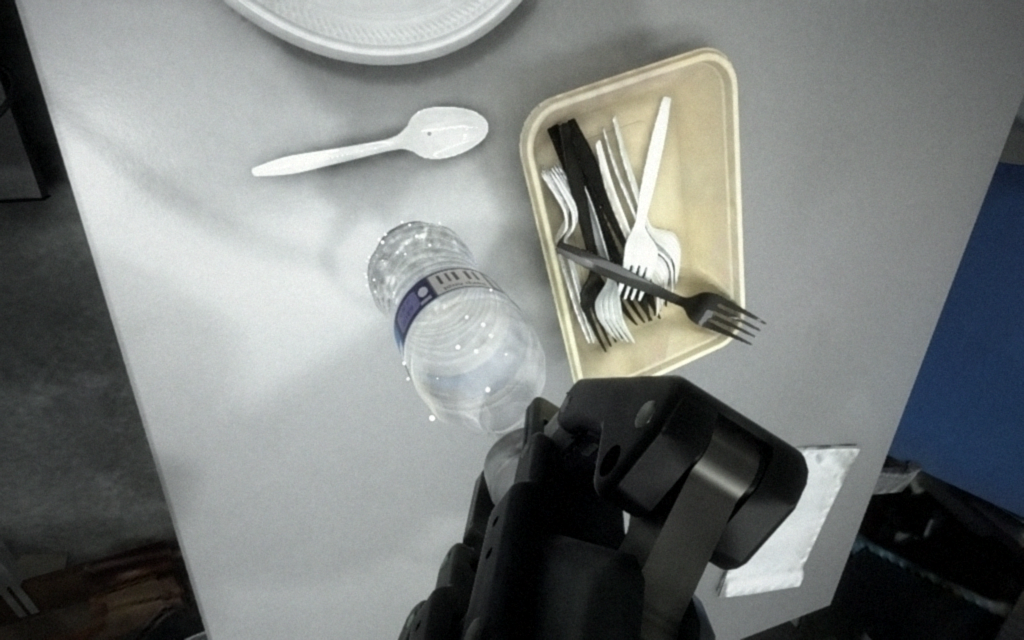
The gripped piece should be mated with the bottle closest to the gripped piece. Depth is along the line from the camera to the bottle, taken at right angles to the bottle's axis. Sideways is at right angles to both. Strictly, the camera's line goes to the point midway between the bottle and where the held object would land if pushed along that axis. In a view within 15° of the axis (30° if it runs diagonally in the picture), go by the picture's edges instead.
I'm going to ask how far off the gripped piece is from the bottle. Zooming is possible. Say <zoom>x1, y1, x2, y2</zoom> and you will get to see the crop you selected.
<zoom>430, 360, 610, 540</zoom>
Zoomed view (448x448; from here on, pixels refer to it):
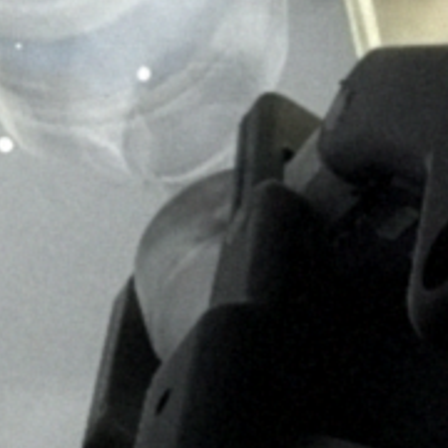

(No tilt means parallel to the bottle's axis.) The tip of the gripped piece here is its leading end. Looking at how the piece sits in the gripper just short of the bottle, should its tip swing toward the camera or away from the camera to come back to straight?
Its tip should swing 3° toward the camera.

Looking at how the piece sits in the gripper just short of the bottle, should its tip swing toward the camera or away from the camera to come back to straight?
Its tip should swing 3° toward the camera.

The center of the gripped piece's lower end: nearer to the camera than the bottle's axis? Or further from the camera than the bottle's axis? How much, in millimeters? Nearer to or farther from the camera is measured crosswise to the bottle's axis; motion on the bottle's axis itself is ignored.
nearer, 3.8 mm

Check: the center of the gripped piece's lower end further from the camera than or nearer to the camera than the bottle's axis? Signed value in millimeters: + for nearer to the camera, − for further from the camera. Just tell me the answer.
3.8

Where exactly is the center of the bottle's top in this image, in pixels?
[216, 159]

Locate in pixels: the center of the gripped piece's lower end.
[237, 251]

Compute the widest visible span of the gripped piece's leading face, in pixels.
216 px

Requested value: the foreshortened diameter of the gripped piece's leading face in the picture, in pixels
165 px

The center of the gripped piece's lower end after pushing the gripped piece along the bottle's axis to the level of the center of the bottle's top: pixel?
[182, 158]
